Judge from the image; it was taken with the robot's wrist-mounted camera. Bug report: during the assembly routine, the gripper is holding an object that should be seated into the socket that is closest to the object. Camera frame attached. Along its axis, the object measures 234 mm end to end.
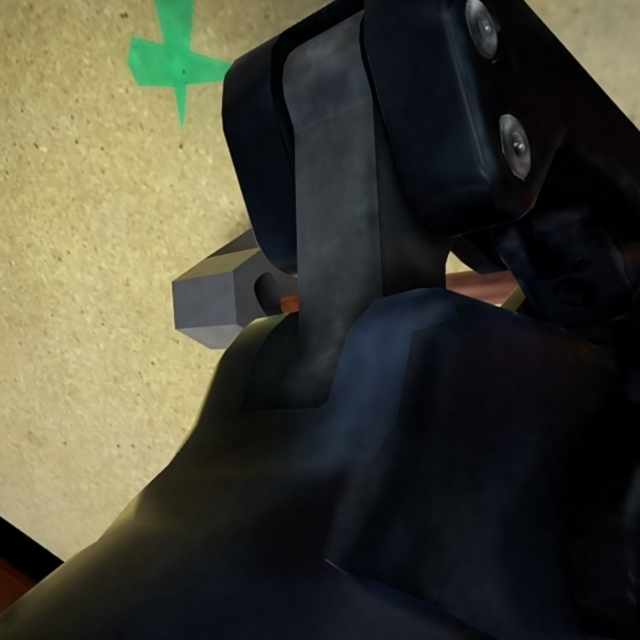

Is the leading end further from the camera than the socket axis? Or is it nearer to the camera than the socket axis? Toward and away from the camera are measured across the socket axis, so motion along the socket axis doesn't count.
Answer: Further
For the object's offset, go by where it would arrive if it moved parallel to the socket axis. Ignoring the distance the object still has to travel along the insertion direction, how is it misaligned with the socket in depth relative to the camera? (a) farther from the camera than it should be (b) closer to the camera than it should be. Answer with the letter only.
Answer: a
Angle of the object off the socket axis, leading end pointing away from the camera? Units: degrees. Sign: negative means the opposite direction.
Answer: 6
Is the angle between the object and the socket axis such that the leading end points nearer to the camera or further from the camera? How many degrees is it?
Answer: 6 deg further
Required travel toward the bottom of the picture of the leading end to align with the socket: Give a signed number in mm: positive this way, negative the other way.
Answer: -5.5
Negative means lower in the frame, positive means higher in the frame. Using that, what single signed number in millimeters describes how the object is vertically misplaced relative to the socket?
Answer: -5.5 mm
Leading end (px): (284, 309)
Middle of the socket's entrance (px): (269, 296)
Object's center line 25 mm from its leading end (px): (326, 305)
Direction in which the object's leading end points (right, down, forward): [-0.62, 0.05, 0.78]
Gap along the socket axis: 2.6 mm
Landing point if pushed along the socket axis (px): (280, 310)
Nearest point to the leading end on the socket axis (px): (274, 296)
